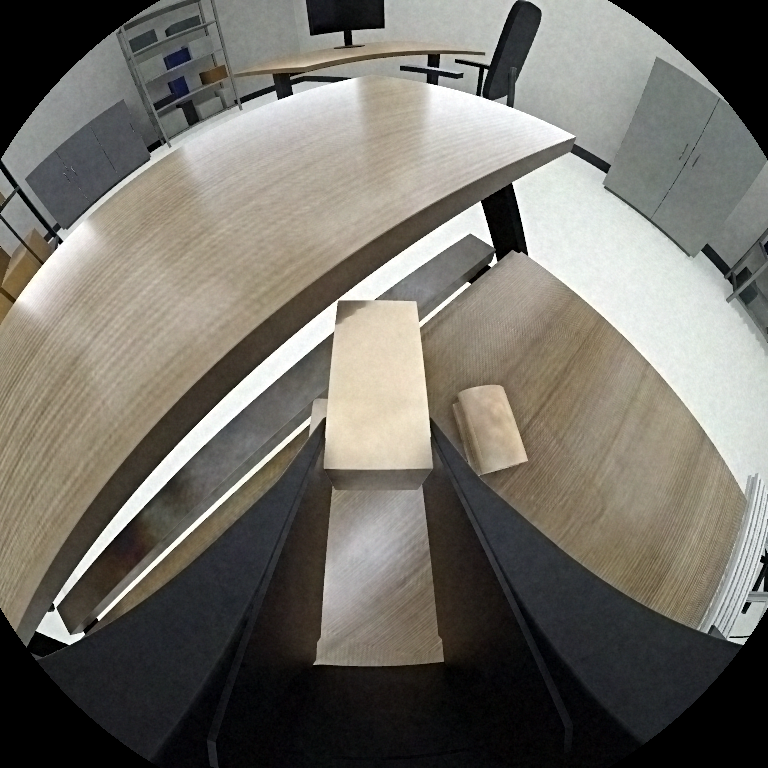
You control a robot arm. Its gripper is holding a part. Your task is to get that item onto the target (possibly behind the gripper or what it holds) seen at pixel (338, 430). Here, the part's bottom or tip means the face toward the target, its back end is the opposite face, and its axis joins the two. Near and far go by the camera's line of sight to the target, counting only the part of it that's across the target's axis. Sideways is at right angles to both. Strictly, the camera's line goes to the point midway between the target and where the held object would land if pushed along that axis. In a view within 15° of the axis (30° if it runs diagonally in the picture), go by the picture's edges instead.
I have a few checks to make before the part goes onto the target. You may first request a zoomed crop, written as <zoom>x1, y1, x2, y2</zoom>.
<zoom>250, 310, 520, 580</zoom>
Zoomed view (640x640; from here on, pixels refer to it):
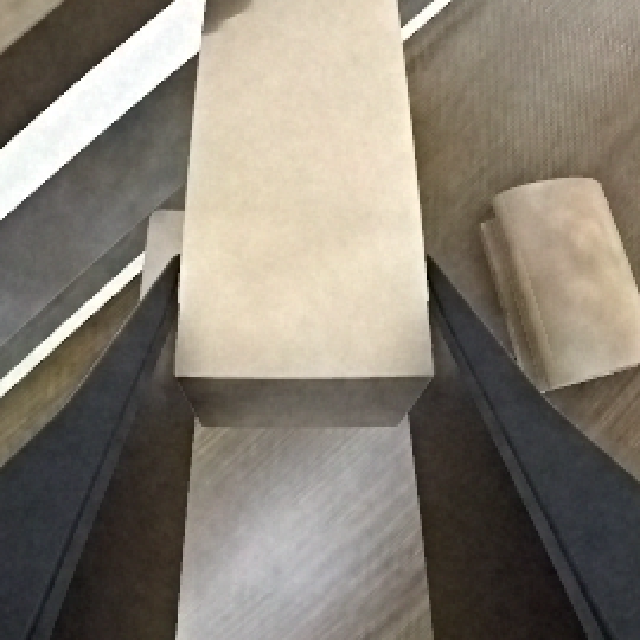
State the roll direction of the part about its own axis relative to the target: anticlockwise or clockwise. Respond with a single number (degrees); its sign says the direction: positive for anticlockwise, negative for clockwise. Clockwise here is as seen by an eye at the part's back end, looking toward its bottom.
3.2
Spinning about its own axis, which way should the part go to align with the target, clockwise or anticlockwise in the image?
It should go clockwise.
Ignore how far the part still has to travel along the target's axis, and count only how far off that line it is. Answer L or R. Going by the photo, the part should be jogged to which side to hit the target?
L
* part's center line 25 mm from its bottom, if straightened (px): (290, 184)
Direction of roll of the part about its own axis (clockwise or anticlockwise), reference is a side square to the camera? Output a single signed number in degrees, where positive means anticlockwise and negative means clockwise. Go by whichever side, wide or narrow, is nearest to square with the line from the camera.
2.2
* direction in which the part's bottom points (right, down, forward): [-0.04, 0.52, 0.86]
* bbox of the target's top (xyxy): [131, 206, 288, 367]
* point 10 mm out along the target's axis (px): (202, 271)
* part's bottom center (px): (298, 240)
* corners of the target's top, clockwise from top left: (148, 206), (288, 211), (280, 367), (131, 358)
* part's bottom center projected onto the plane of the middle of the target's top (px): (303, 275)
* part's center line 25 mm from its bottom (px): (301, 158)
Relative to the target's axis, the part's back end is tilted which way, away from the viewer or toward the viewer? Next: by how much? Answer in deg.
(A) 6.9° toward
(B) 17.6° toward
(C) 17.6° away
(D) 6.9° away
D
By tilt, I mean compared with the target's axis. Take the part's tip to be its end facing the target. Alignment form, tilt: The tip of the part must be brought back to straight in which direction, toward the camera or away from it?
The tip must be brought back 6.9° away from the camera.
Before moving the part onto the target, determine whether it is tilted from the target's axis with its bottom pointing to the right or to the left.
left
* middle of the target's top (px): (210, 284)
